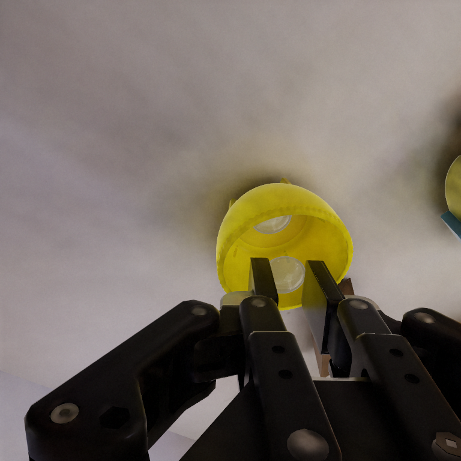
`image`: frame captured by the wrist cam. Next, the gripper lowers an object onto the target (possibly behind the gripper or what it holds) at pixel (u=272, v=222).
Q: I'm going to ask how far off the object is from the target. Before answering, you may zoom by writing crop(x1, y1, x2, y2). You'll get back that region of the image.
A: crop(230, 190, 340, 300)
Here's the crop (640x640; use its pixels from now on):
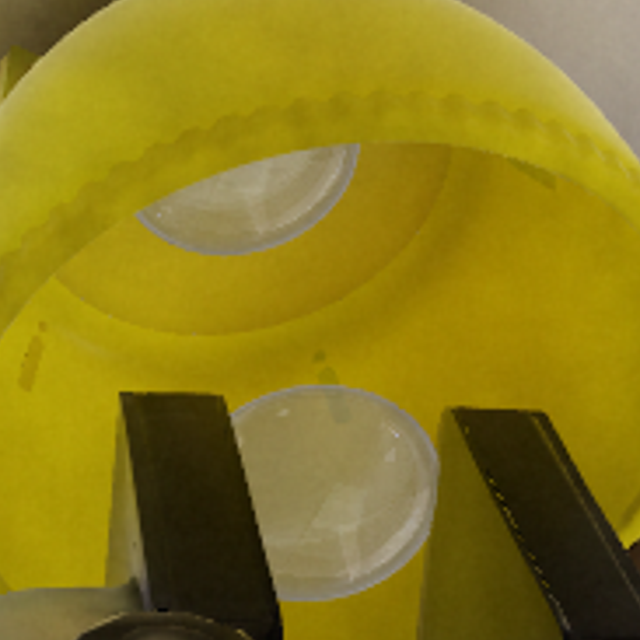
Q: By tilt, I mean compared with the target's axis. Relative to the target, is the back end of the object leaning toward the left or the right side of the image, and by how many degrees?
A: Toward the left side, 6 degrees
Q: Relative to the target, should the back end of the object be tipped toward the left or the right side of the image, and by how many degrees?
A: Toward the right side, 6 degrees
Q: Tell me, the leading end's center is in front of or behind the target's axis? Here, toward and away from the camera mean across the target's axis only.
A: Behind
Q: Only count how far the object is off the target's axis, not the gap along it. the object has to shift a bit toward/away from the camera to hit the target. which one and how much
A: toward, 8.1 mm
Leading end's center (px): (307, 469)
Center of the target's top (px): (250, 188)
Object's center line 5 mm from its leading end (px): (315, 518)
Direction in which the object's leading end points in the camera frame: [-0.01, -0.64, 0.77]
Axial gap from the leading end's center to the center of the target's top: 23.2 mm
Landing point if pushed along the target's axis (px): (244, 271)
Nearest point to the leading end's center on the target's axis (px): (316, 383)
